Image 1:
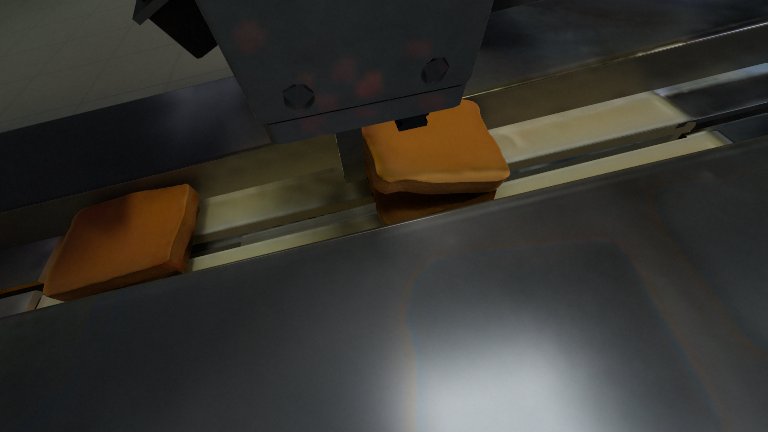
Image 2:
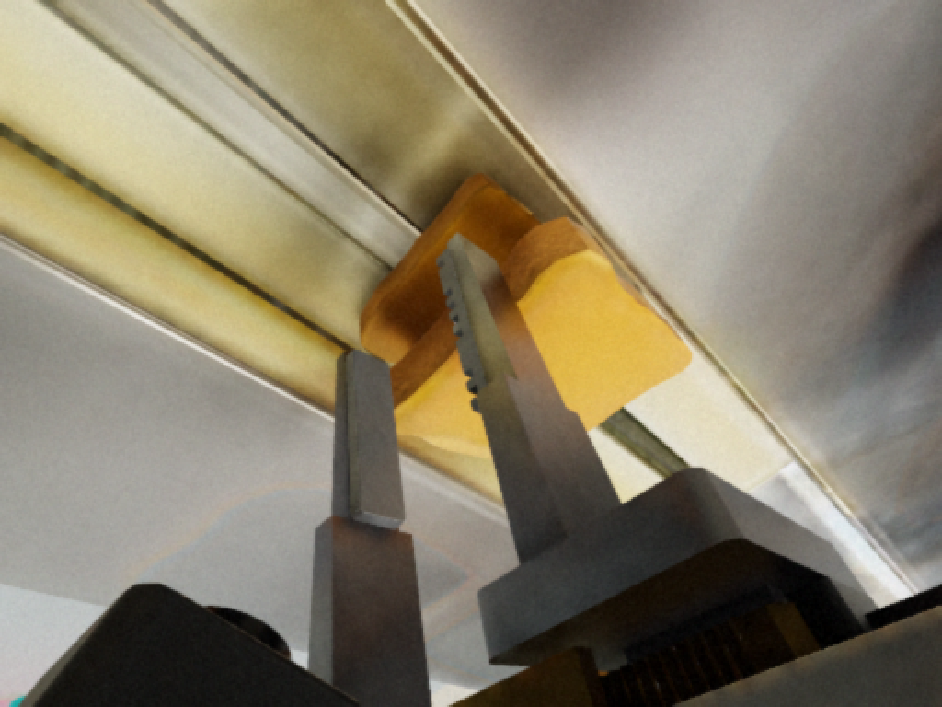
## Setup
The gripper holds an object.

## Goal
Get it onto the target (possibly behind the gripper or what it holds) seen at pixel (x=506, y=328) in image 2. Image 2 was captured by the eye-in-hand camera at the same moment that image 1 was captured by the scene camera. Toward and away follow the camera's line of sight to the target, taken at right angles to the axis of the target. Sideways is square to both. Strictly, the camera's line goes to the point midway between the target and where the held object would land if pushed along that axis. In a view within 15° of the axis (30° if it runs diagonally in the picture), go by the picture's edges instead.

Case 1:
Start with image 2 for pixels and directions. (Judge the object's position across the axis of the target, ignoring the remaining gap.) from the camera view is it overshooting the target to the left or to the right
to the right

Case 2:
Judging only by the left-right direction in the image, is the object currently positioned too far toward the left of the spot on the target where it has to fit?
No

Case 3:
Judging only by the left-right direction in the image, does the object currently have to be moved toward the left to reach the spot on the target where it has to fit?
Yes

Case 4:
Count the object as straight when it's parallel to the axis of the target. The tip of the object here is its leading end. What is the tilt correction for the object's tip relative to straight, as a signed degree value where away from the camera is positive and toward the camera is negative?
+19°

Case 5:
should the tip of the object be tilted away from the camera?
yes

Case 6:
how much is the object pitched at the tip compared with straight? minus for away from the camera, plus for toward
+19°

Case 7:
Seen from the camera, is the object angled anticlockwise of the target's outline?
No

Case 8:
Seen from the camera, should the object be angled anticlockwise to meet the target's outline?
Yes
